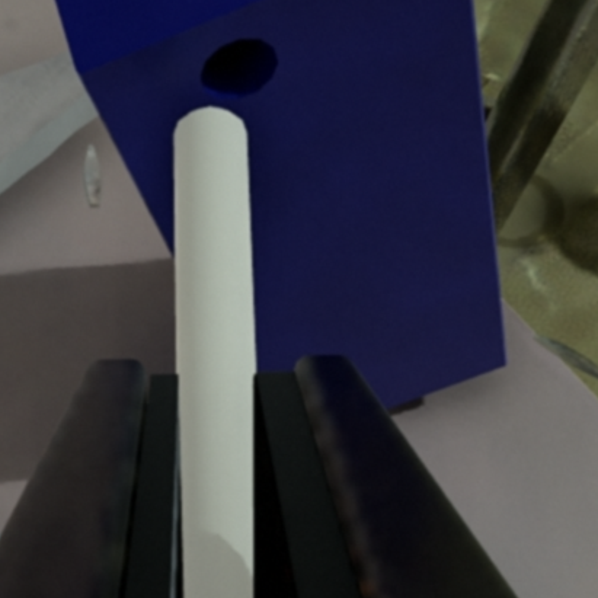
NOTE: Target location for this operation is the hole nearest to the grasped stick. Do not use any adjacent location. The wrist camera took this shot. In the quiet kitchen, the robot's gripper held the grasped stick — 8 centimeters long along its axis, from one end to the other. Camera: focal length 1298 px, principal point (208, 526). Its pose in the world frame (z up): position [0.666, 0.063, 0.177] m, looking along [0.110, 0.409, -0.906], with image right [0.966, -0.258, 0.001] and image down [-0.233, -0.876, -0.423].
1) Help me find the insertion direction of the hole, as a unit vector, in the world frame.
[0.00, 1.00, 0.00]
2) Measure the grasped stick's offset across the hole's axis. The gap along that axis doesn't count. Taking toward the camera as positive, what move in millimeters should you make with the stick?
1 mm
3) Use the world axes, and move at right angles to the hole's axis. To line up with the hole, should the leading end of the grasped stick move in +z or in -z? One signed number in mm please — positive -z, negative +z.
-2
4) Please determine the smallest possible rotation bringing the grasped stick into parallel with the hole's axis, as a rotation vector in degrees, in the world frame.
[-1, 0, 14]
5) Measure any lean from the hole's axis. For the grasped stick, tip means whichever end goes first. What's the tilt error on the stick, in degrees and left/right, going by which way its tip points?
14° right
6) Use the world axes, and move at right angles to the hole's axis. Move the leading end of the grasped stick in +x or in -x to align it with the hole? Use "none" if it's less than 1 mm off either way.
+x
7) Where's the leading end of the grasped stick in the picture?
(209, 121)
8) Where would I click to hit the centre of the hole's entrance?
(239, 69)
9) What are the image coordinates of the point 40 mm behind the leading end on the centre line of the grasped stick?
(219, 495)
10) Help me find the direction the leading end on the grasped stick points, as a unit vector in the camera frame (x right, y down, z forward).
[-0.02, -0.91, 0.40]
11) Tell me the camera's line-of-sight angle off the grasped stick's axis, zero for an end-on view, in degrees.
49°
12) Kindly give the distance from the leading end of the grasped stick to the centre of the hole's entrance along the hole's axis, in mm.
4 mm
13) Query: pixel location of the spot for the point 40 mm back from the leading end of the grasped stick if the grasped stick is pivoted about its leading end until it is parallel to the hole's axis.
(332, 476)
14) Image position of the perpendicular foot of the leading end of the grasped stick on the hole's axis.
(249, 98)
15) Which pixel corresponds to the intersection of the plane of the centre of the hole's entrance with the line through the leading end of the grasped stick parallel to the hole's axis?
(200, 92)
